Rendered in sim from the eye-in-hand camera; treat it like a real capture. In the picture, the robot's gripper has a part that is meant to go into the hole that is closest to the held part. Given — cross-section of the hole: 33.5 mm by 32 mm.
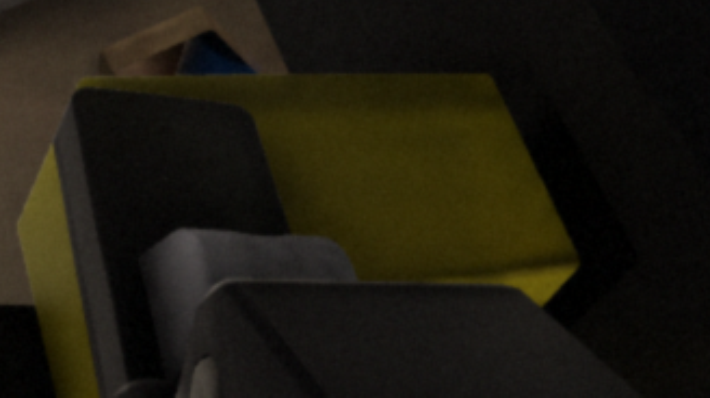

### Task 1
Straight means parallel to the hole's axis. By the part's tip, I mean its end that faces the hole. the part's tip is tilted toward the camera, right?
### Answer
yes
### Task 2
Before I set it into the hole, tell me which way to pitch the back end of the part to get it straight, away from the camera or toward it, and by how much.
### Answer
Toward the camera by 4°
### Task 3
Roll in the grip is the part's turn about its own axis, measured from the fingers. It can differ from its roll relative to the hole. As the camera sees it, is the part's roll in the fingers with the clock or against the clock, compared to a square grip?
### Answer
with the clock
